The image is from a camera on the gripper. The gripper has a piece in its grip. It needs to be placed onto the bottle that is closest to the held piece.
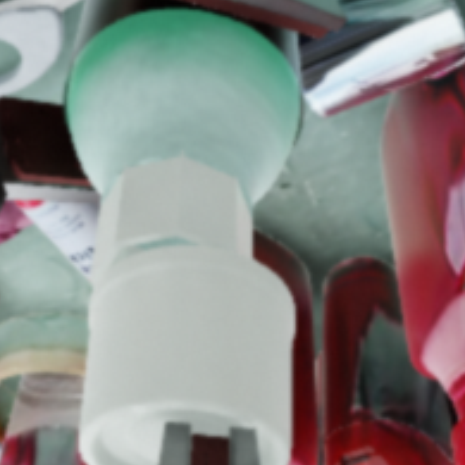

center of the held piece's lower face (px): x=192, y=306
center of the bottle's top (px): x=171, y=287
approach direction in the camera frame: [0.03, -0.77, 0.64]
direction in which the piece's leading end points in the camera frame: [0.04, -0.81, 0.59]
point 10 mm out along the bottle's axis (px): x=168, y=337
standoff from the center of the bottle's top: 5.3 mm
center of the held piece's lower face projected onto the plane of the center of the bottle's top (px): x=193, y=280
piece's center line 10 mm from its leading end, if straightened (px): x=190, y=358

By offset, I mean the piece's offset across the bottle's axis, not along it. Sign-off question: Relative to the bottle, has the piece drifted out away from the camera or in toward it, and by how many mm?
In toward the camera, 1.9 mm

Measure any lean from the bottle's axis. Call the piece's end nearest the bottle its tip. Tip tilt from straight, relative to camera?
3° toward the camera.

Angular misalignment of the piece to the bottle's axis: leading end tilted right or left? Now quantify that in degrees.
1° right
